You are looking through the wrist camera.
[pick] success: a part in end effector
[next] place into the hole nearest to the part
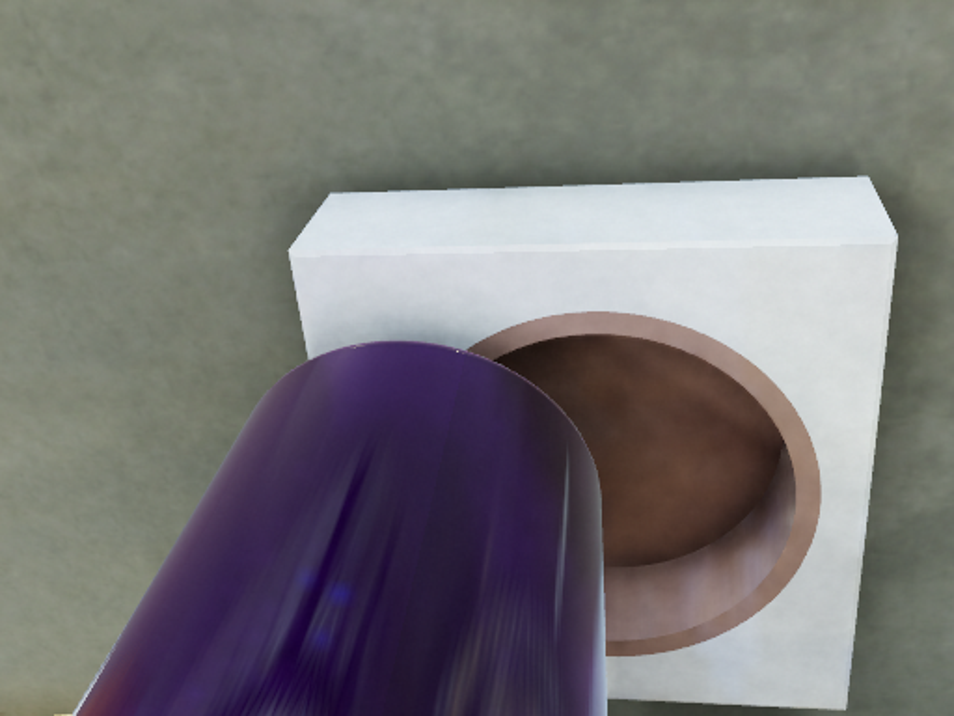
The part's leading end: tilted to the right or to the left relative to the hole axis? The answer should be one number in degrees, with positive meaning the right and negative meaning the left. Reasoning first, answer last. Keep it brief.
Leading end at (420, 483)
30 mm back along its center line: (389, 602)
If it were straight, that would be at (385, 591)
The difference has a component of 6.0 px to the right
At about 6.06 px/mm, that's 6.0 / 6.06 = 1.0 mm
Its rear end leans asin(1.0 / 30) = 2° that way, so its leading end points to the left
So: -2
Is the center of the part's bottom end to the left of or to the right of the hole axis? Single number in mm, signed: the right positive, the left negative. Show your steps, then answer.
Leading end at (420, 483), hole at (601, 500)
Gap along the axis ≈ 3.4 mm
Pushed straight in, it lands at (423, 473)
Its miss has a component of 179.6 px to the left
Scale that way ≈ 5.29 px/mm
Offset = 179.6 / 5.29 = 34.0 mm
So: -34.0
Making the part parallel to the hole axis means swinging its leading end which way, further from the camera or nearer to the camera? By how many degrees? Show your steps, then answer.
Leading end at (420, 483)
30 mm back along its center line: (389, 602)
If it were straight, that would be at (385, 591)
The difference has a component of 10.5 px further from the camera
At about 4.53 px/mm, that's 10.5 / 4.53 = 2.3 mm
Its rear end leans asin(2.3 / 30) = 4° that way, so its leading end points nearer to the camera
So: Further, 4 deg
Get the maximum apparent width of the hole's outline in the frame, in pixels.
380 px
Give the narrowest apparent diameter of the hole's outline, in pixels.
304 px
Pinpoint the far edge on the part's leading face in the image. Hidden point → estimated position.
(403, 603)
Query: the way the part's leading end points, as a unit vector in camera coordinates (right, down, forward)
[0.12, -0.56, 0.82]
